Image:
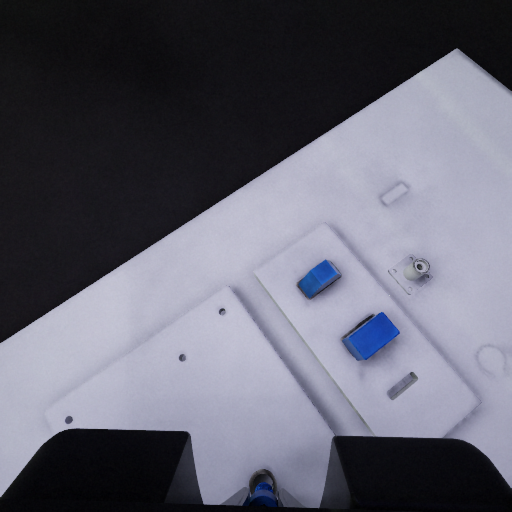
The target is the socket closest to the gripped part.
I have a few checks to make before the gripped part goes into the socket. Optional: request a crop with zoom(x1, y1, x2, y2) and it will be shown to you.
zoom(210, 412, 310, 512)
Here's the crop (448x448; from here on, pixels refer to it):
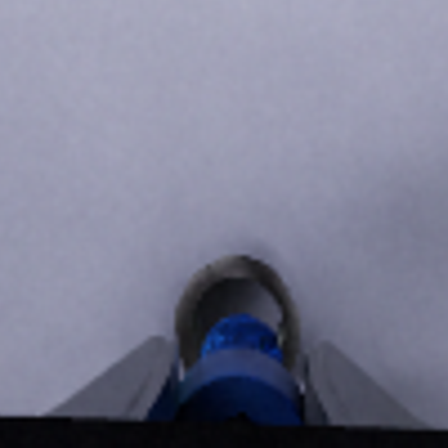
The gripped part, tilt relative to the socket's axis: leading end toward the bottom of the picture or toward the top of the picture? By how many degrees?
down, 0.8°
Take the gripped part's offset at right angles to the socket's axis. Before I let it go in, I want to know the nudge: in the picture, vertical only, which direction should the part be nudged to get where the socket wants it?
Up
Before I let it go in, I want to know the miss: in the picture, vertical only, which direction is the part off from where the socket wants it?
Down
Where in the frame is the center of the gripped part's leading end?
(241, 360)
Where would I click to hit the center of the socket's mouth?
(237, 329)
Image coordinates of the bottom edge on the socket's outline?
(237, 384)
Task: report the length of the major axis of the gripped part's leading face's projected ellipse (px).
98 px
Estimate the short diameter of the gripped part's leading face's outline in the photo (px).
82 px
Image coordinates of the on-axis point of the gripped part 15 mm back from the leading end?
(238, 411)
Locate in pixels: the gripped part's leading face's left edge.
(199, 360)
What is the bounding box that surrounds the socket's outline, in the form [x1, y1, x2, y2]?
[191, 276, 283, 384]
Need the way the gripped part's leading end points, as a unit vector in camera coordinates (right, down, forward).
[0.04, 0.33, 0.94]
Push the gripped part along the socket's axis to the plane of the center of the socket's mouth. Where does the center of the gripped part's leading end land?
(242, 349)
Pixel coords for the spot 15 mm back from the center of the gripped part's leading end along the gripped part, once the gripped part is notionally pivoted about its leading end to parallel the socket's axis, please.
(237, 414)
